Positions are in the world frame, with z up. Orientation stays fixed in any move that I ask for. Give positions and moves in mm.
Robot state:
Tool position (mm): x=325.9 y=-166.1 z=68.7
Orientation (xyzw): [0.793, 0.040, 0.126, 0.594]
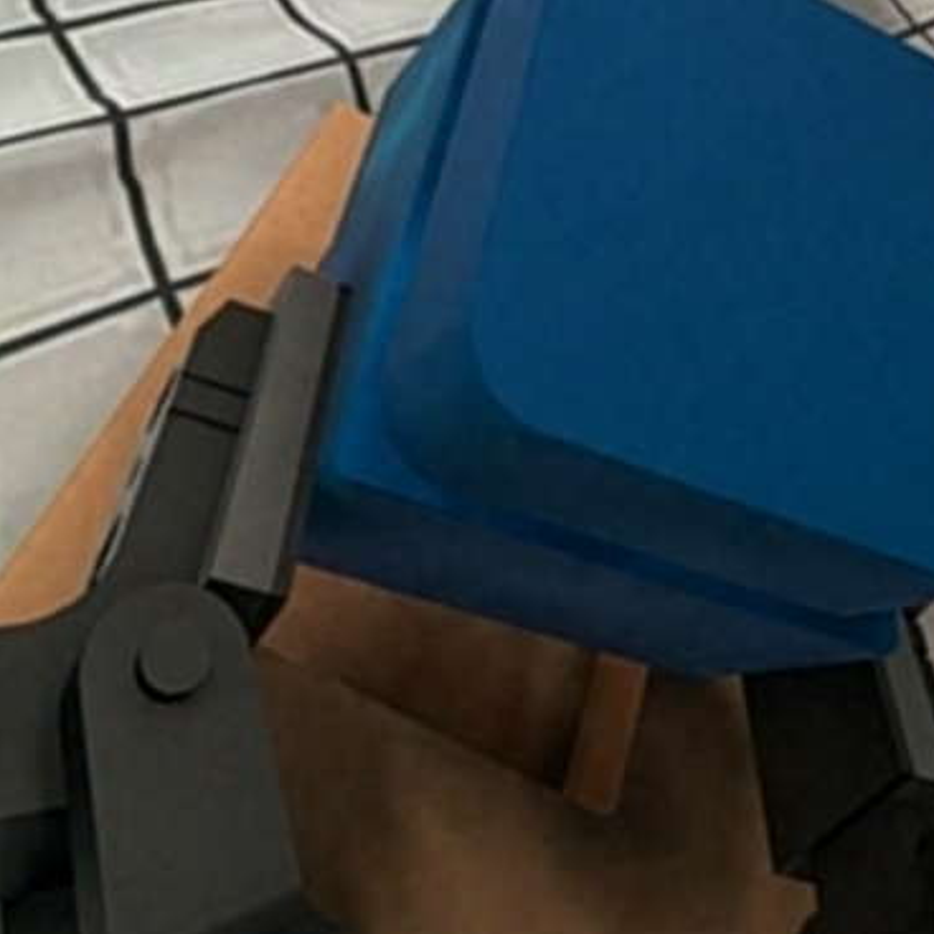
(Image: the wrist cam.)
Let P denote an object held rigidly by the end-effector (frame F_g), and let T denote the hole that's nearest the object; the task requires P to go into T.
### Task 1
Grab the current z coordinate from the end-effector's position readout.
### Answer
68.7 mm
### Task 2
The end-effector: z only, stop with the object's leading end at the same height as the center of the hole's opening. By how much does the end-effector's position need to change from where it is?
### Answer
x=0.0 y=0.0 z=-15.7
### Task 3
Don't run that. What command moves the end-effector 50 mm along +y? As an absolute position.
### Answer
x=325.9 y=-116.1 z=68.7
